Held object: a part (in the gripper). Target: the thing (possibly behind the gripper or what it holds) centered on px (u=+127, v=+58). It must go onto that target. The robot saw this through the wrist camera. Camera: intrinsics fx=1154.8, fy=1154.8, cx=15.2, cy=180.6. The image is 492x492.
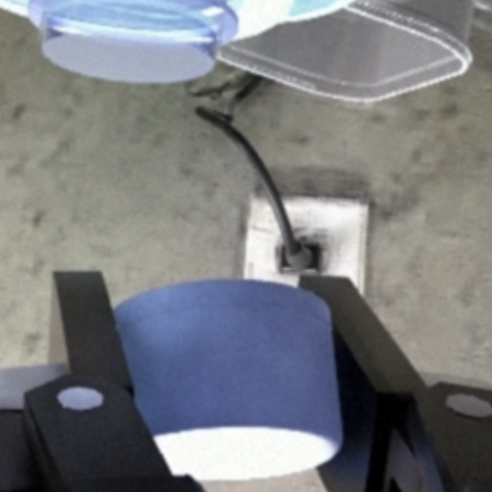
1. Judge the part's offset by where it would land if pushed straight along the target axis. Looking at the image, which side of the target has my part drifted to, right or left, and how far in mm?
Right, 15.7 mm
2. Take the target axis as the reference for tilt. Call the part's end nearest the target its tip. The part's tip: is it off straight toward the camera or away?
Away, by 16°.
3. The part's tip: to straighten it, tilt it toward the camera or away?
Toward, by 16°.
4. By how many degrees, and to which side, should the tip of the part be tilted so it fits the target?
8° to the right
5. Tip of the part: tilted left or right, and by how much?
Left by 8°
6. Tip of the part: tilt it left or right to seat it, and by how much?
Right by 8°
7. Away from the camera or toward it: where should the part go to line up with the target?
Away from it
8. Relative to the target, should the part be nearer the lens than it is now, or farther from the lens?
Farther
